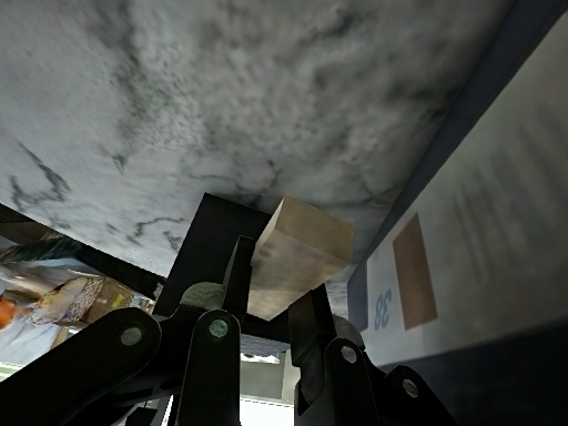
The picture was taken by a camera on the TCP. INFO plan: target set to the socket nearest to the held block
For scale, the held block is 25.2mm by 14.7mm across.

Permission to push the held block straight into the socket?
No. Twist the held block 7.7 deg anticlockwise, as seen from its rear end. Then slide it straight in.
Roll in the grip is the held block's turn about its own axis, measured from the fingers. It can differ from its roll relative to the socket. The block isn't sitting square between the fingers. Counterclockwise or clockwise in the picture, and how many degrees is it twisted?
Clockwise, 7.9°
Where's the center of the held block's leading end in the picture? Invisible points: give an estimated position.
(251, 299)
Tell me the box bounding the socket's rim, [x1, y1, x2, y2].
[219, 281, 275, 325]
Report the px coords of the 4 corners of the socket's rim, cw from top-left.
(228, 281), (275, 293), (270, 325), (219, 313)
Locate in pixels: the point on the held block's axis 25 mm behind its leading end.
(266, 283)
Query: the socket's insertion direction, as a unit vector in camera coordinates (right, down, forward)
[-0.37, 0.55, 0.75]
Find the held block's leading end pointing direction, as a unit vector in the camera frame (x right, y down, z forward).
[-0.37, 0.56, 0.74]
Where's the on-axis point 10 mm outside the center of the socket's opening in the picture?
(254, 297)
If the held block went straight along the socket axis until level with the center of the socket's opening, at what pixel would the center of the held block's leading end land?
(248, 302)
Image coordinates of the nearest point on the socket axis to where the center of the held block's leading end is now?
(251, 300)
